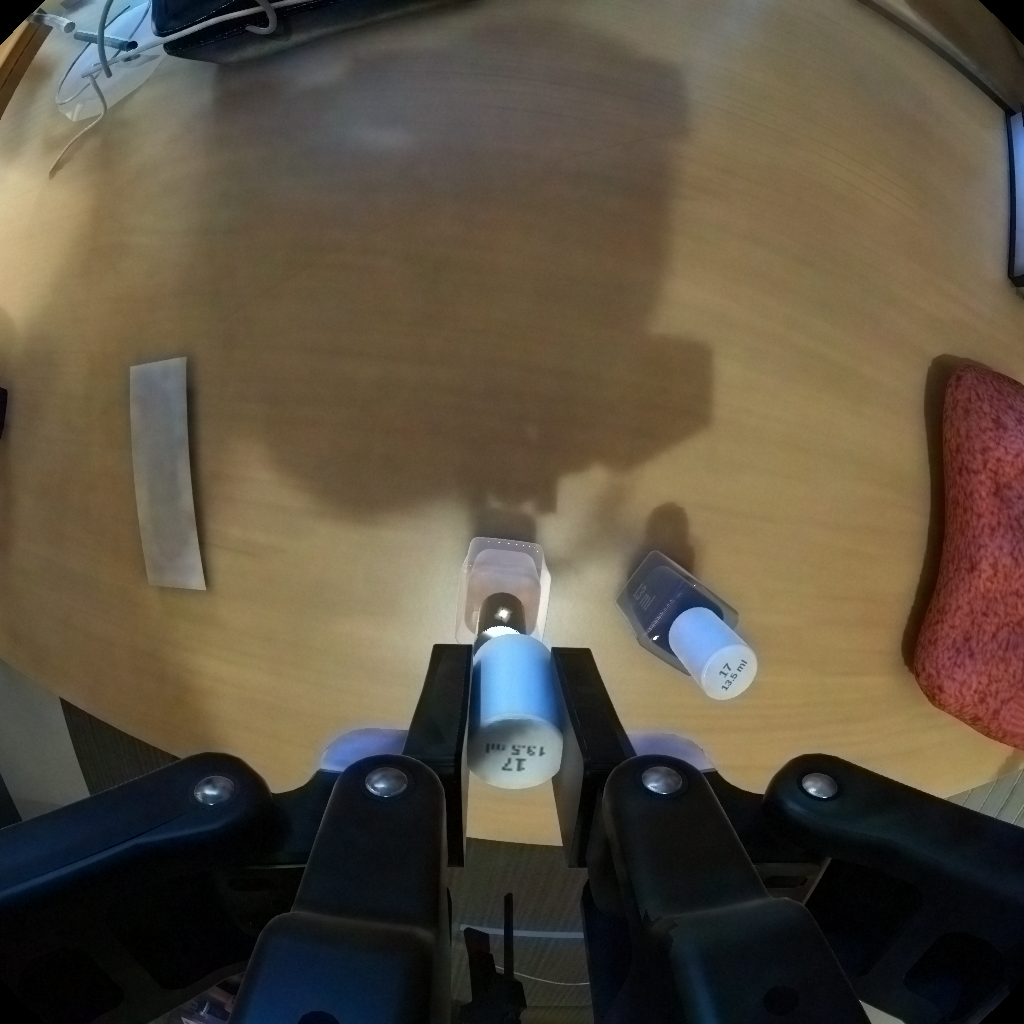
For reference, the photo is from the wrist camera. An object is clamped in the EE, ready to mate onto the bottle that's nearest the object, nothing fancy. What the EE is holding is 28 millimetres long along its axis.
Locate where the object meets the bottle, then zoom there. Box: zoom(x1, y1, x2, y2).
zoom(400, 590, 620, 810)
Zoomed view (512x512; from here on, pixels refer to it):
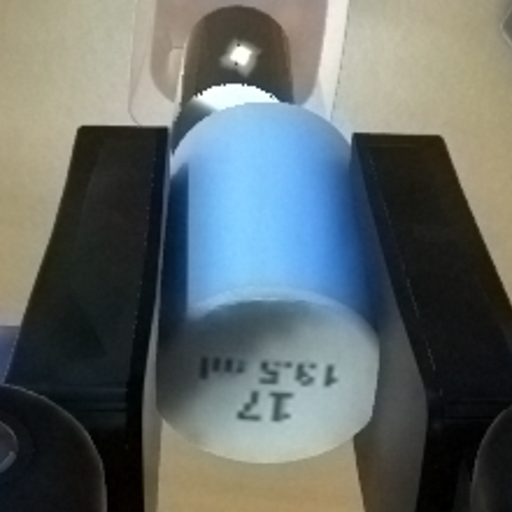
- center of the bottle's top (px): [234, 143]
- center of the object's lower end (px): [263, 184]
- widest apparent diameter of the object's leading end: 193 px
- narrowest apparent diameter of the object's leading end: 162 px
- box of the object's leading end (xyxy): [168, 100, 360, 262]
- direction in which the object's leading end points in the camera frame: [-0.01, -0.21, 0.98]
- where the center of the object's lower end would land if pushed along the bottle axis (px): [262, 122]

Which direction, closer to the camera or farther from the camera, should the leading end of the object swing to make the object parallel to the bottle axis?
farther

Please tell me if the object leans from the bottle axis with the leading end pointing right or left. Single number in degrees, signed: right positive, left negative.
-0.2

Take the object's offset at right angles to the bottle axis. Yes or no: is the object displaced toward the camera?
Yes

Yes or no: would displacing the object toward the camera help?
No
